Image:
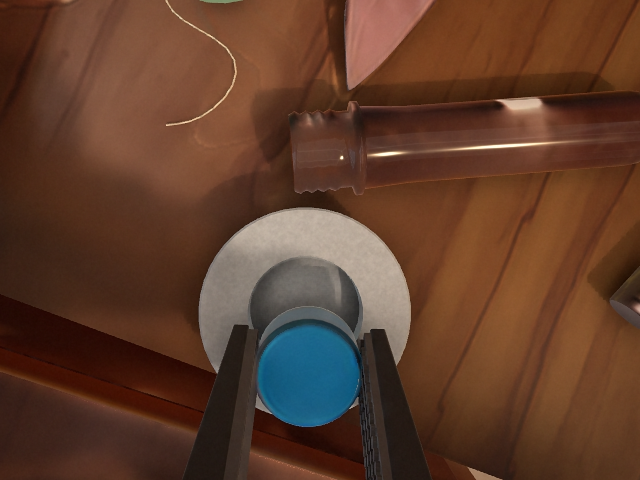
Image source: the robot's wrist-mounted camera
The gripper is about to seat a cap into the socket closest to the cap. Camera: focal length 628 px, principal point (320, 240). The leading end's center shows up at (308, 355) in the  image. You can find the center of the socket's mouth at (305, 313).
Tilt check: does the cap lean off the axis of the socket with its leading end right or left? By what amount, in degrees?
right, 1°

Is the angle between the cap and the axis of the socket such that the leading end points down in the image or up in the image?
up

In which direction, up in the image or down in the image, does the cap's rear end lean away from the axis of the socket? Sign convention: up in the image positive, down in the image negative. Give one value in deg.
-4

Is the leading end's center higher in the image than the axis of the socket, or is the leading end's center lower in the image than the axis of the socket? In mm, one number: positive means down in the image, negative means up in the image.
12.8

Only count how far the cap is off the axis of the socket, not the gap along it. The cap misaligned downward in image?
Yes
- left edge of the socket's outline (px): (247, 314)
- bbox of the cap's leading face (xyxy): [258, 305, 357, 403]

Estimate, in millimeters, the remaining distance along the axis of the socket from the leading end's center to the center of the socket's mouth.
Hard to tell when looking along the axis: about 0 to 14 mm. A side view would settle it.
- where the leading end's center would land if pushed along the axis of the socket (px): (307, 353)
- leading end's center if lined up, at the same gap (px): (305, 315)
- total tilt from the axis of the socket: 4°
